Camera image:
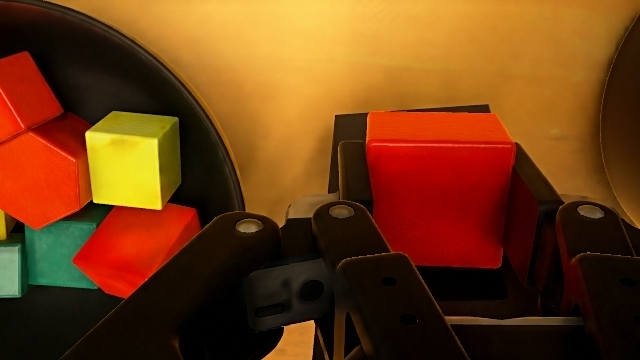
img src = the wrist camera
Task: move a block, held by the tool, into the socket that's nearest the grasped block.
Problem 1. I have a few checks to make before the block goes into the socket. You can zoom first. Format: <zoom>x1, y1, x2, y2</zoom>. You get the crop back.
<zoom>220, 40, 540, 360</zoom>
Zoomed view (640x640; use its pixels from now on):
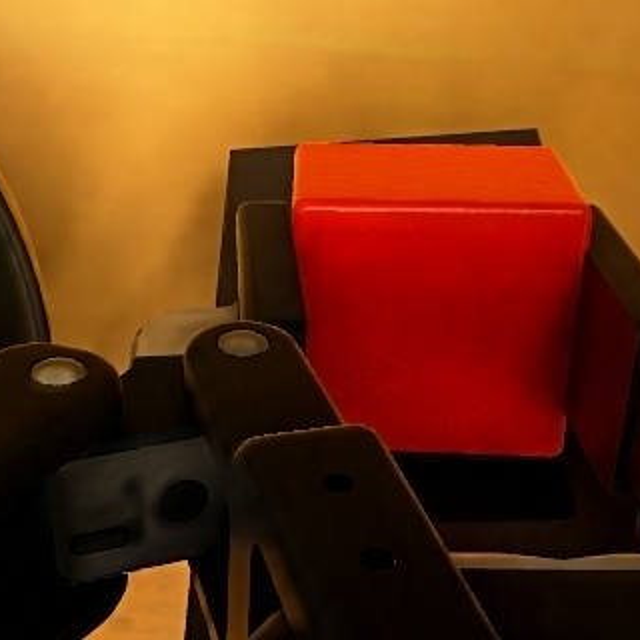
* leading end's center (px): [416, 408]
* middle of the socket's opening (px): [413, 440]
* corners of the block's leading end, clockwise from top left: [290, 363], [531, 370], [563, 460], [286, 450]
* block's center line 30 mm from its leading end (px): [430, 209]
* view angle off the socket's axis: 43°
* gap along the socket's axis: 6.8 mm
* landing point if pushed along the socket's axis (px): [416, 441]
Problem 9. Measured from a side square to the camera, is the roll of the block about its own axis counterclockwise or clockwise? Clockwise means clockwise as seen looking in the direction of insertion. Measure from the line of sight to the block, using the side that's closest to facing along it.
counterclockwise
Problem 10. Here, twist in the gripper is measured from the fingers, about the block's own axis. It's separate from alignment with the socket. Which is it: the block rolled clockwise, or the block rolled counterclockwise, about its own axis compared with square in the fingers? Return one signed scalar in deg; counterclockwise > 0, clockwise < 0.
-4
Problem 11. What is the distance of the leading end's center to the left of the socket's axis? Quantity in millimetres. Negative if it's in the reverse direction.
-0.6
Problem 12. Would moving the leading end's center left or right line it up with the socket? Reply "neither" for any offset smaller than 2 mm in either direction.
neither
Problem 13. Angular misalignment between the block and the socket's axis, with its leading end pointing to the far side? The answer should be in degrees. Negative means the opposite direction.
-16
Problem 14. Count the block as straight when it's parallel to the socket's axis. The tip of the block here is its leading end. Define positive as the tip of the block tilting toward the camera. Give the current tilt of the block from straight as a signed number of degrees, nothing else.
16
